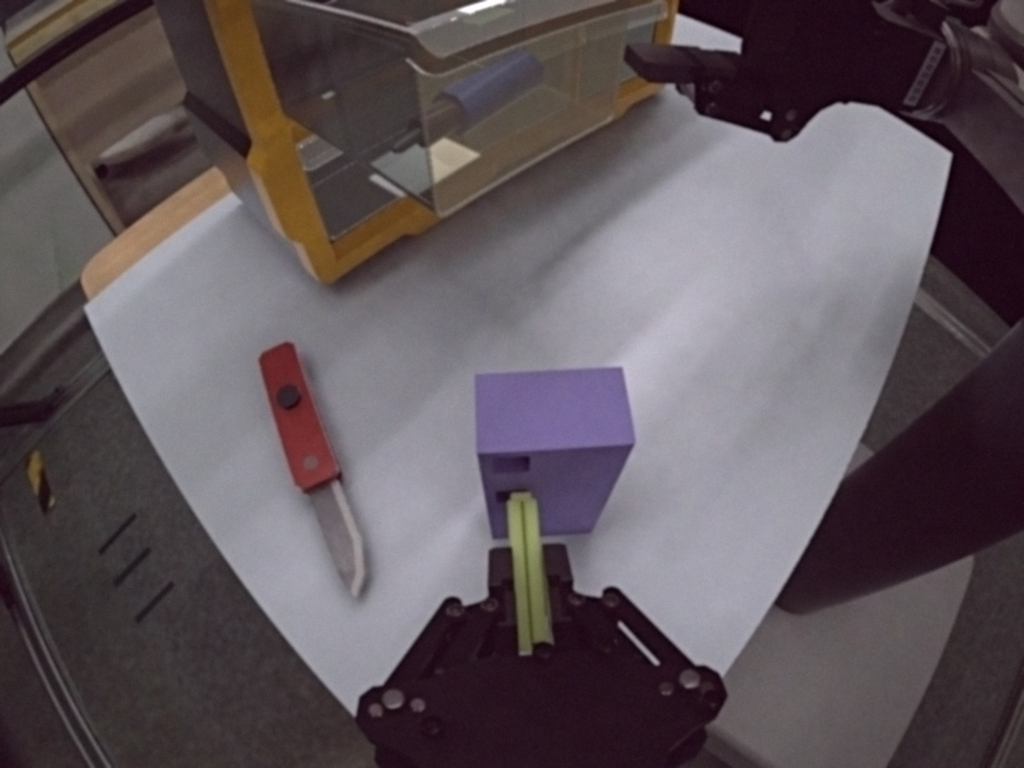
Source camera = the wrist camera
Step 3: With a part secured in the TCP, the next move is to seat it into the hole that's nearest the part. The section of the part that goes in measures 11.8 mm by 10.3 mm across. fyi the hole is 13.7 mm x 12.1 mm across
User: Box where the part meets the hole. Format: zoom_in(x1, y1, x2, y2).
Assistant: zoom_in(450, 440, 630, 620)
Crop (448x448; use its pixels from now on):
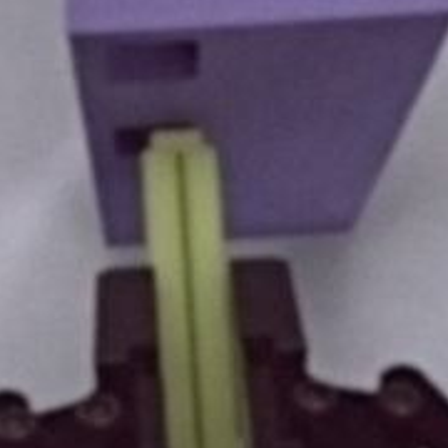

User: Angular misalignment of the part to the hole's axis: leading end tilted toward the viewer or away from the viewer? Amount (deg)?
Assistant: 1° toward

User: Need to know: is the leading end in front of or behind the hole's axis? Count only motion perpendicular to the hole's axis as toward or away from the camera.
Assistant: in front

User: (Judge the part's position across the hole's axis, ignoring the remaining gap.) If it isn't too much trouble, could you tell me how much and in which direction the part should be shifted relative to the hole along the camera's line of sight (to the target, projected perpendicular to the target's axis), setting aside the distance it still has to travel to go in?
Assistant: 6.7 mm away from the camera

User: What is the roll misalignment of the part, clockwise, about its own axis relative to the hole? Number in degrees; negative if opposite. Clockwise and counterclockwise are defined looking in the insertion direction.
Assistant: 0

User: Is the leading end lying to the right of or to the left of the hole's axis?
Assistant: right

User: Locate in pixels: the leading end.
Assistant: [175, 139]

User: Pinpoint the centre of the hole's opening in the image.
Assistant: [154, 140]

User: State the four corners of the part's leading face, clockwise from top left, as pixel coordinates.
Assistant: [150, 130], [201, 127], [200, 147], [151, 150]

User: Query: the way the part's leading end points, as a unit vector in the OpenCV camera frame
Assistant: [-0.06, -0.87, 0.50]

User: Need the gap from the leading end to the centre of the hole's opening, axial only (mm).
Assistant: 2.3

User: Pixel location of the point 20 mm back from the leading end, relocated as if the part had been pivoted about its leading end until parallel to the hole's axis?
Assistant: [184, 273]
